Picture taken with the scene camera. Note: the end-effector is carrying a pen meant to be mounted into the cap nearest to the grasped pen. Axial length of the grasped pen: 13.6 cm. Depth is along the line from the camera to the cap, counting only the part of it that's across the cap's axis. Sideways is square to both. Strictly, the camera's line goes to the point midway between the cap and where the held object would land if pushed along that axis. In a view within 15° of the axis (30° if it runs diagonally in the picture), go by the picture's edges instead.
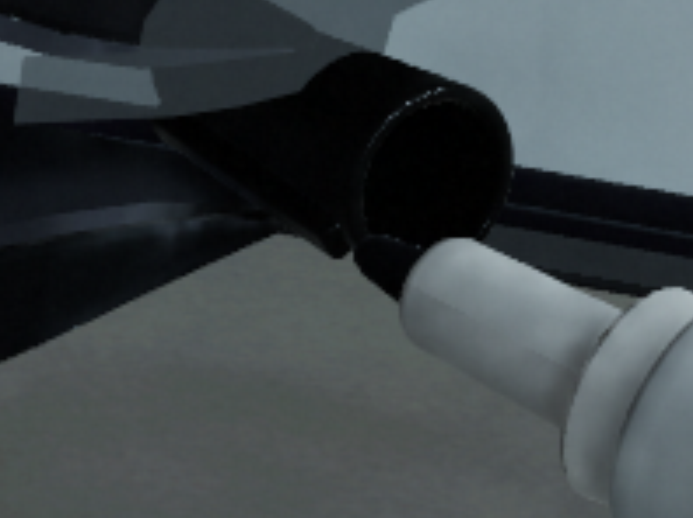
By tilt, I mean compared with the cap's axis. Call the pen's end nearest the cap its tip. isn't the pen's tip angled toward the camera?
yes
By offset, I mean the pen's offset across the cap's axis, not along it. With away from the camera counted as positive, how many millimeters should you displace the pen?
5.5 mm
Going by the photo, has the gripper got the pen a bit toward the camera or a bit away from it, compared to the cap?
A bit toward the camera, 5.5 mm.
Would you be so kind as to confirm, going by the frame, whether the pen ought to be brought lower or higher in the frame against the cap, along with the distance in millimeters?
Higher, 6.3 mm
